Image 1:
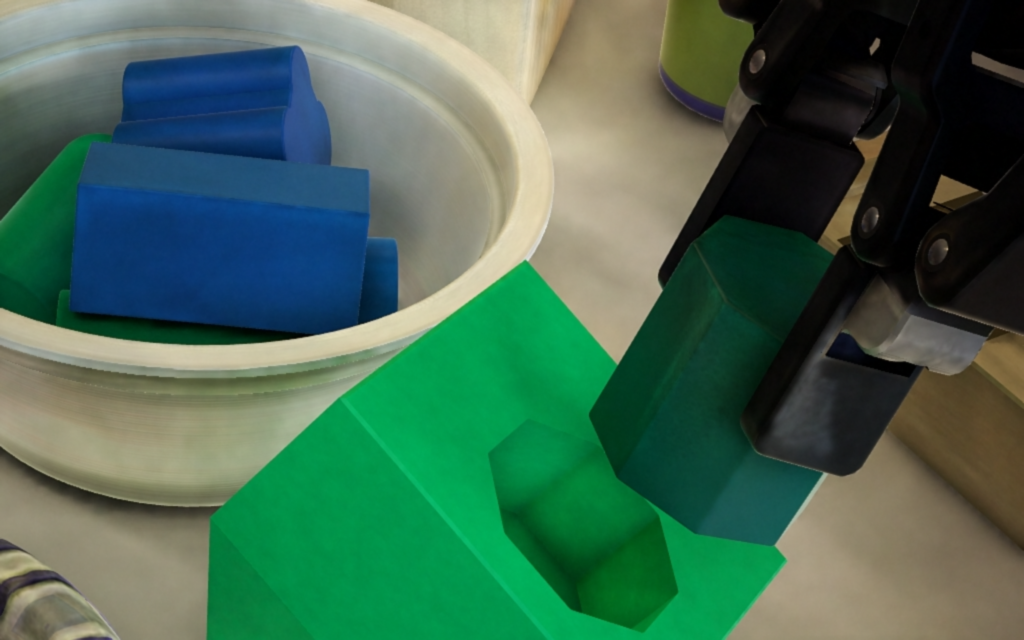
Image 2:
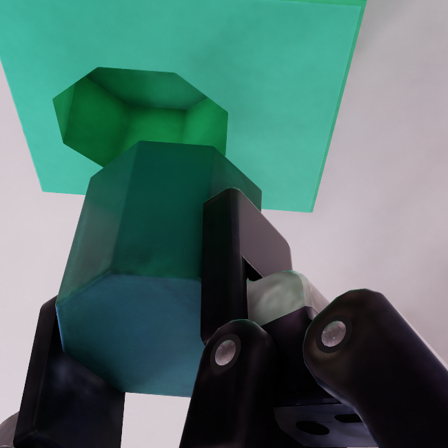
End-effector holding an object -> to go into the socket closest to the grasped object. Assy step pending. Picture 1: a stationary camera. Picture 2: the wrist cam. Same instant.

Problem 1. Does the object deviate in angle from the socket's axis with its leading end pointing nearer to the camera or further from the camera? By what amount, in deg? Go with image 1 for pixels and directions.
1 degree further
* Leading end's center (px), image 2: [176, 209]
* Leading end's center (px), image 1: [695, 464]
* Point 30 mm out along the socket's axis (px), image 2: [125, 236]
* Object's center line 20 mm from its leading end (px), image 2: [166, 271]
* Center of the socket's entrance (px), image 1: [584, 523]
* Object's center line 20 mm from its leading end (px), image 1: [750, 377]
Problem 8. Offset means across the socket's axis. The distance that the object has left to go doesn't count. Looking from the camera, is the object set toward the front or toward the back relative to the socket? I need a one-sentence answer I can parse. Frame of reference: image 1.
It is set toward the back.
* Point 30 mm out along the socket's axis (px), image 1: [700, 428]
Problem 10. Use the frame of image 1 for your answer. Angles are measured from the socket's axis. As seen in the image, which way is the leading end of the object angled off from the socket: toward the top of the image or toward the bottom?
bottom
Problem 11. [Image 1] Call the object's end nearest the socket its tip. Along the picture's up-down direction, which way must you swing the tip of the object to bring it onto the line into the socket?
Upward
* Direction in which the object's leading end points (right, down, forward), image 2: [0.07, -0.72, 0.69]
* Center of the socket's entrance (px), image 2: [142, 128]
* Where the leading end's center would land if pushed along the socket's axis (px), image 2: [183, 143]
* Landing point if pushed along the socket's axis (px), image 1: [623, 522]
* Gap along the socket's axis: 18.9 mm
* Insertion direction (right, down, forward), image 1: [-0.63, 0.57, 0.52]
